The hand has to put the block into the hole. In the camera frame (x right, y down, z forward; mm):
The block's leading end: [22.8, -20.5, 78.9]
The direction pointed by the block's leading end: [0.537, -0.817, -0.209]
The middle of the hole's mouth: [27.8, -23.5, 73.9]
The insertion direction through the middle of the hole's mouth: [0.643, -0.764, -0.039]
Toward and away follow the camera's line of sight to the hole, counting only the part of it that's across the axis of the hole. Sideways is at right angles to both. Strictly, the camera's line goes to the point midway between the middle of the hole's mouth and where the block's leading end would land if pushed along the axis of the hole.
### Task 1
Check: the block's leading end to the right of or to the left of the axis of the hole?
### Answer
left

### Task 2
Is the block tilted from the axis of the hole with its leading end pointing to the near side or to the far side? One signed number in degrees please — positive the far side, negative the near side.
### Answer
-10.4

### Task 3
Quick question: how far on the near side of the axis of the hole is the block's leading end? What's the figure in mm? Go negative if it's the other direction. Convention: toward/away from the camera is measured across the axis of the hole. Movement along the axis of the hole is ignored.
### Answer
-4.7

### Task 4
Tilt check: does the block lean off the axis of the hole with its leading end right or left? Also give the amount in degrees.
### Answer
left, 5.9 deg
